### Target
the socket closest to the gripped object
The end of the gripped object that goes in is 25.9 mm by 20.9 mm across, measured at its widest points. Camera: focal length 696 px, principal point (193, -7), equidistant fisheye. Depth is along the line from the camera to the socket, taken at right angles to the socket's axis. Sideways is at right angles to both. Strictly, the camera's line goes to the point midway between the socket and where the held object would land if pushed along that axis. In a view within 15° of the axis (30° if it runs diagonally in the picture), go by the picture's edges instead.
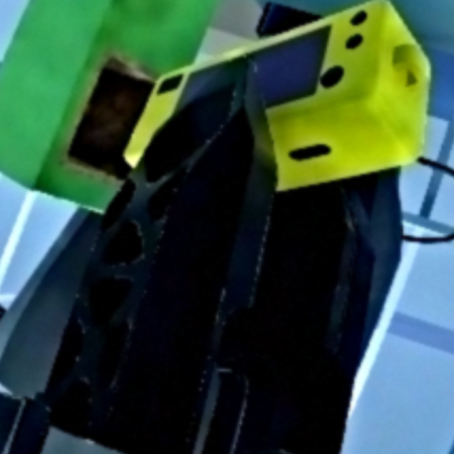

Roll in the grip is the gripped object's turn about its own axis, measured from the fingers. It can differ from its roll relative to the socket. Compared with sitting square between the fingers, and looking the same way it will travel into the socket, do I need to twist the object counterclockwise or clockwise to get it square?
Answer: counterclockwise
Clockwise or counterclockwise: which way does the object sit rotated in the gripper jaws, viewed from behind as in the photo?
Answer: Clockwise
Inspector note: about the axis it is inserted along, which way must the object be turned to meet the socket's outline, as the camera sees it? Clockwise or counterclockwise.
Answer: counterclockwise
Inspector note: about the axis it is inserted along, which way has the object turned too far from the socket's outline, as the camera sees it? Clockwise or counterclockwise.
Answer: clockwise
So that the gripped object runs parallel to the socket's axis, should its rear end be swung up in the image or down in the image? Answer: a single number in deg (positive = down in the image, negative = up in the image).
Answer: 25
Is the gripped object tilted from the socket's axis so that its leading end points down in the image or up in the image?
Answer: down
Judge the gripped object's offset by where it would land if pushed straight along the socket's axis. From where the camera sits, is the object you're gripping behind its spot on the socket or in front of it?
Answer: In front
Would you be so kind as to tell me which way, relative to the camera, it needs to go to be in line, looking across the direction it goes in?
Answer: Away from the camera
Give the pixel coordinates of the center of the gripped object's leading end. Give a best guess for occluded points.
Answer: (166, 142)
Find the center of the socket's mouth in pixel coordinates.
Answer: (117, 121)
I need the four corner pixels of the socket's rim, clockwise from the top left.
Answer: (107, 55), (166, 86), (127, 182), (64, 160)
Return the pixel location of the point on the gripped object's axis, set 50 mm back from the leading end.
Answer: (356, 90)
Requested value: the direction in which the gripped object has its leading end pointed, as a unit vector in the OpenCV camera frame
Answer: [-0.74, 0.32, 0.60]
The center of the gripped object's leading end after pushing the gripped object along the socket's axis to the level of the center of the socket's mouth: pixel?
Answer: (104, 118)
